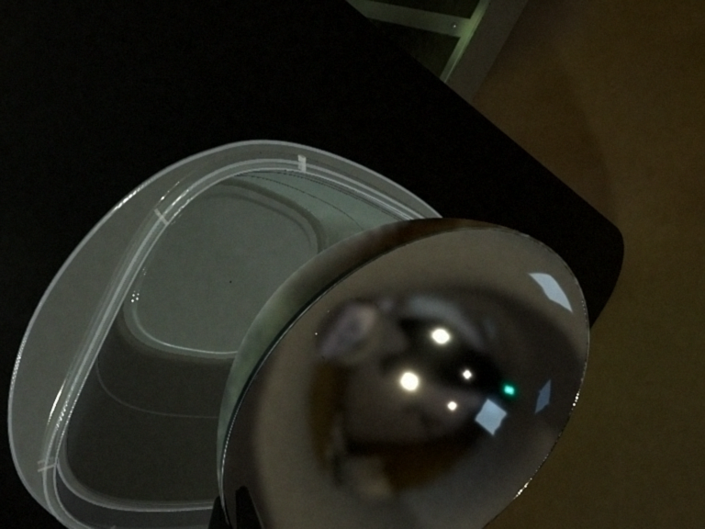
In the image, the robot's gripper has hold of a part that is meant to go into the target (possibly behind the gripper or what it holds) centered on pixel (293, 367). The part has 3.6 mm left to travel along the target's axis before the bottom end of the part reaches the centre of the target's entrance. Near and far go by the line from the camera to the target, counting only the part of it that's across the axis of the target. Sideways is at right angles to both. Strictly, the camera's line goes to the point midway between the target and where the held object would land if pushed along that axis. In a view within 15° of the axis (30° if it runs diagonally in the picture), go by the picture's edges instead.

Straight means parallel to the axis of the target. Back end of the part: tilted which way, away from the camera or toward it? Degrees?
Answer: Toward the camera, 8°
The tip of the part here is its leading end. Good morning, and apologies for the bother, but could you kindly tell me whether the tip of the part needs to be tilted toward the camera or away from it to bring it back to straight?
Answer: Toward
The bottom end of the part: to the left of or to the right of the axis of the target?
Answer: Right
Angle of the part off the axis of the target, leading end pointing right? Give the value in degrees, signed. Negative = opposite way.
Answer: 3
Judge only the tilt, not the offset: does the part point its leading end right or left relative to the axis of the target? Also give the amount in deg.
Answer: 3° right
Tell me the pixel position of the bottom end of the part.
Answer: [350, 331]
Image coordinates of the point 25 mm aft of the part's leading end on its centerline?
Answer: [379, 364]
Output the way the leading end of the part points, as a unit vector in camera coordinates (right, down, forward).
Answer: [-0.42, -0.35, 0.84]
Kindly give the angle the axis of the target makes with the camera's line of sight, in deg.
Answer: 46
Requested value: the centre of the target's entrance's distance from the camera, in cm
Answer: 18.9 cm
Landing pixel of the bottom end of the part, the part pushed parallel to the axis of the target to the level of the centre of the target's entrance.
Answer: [345, 326]
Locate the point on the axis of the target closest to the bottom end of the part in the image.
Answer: [297, 372]
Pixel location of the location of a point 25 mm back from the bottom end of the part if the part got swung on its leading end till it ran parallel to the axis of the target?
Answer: [386, 368]
